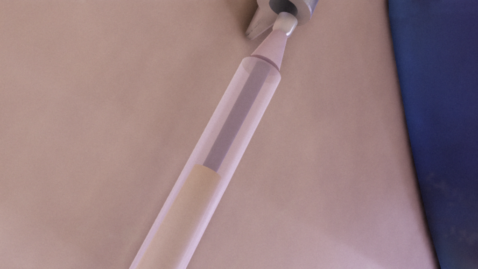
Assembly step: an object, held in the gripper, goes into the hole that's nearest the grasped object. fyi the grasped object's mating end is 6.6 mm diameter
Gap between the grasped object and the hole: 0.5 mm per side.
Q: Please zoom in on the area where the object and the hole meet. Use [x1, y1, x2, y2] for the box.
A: [170, 0, 340, 170]
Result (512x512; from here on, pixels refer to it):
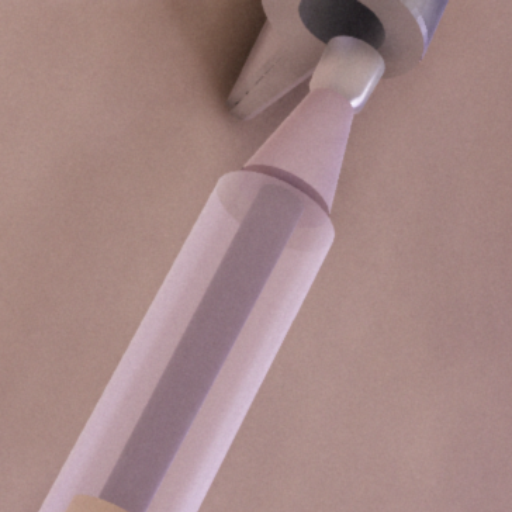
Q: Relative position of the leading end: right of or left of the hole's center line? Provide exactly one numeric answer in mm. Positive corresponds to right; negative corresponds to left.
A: 2.2
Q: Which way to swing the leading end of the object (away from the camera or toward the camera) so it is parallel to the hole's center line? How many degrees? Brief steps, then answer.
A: Leading end at (355, 57)
30 mm back along its center line: (198, 358)
If it were straight, that would be at (212, 368)
The difference has a component of 3.0 px toward the camera
At about 4.61 px/mm, that's 3.0 / 4.61 = 0.7 mm
Its back end leans asin(0.7 / 30) = 1° that way, so its leading end points away from the camera
=> Toward, 1 degree
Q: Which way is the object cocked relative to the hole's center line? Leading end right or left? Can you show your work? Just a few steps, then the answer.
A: Leading end at (355, 57)
30 mm back along its center line: (198, 358)
If it were straight, that would be at (212, 368)
The difference has a component of 16.9 px left
At about 13.2 px/mm, that's 16.9 / 13.2 = 1.3 mm
Its back end leans asin(1.3 / 30) = 2° that way, so its leading end points right
=> Right
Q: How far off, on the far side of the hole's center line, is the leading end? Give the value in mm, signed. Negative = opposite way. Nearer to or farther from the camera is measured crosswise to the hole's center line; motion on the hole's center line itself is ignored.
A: 2.1
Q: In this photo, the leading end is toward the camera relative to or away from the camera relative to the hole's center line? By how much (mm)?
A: Away, 2.1 mm
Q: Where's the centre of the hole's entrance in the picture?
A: (341, 23)
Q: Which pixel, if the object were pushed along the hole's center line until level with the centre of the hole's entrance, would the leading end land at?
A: (360, 47)
